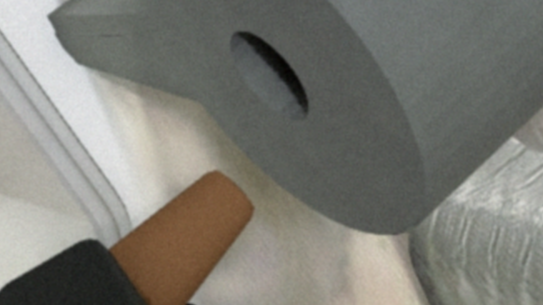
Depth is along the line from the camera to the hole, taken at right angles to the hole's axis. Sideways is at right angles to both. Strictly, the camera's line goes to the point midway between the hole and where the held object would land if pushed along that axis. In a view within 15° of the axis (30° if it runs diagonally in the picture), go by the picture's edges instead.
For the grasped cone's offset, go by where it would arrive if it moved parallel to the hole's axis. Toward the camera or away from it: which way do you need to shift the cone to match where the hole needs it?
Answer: Away

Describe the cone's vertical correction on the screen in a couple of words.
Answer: Move it up

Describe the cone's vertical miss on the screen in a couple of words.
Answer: Too far down

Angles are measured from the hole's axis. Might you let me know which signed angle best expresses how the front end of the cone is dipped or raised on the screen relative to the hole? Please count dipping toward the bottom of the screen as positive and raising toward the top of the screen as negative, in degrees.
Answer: -4.7°

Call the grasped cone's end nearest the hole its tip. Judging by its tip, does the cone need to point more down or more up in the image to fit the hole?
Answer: down

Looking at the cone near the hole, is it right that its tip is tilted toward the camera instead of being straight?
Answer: Yes

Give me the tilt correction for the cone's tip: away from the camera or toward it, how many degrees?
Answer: Away from the camera, 11.6°
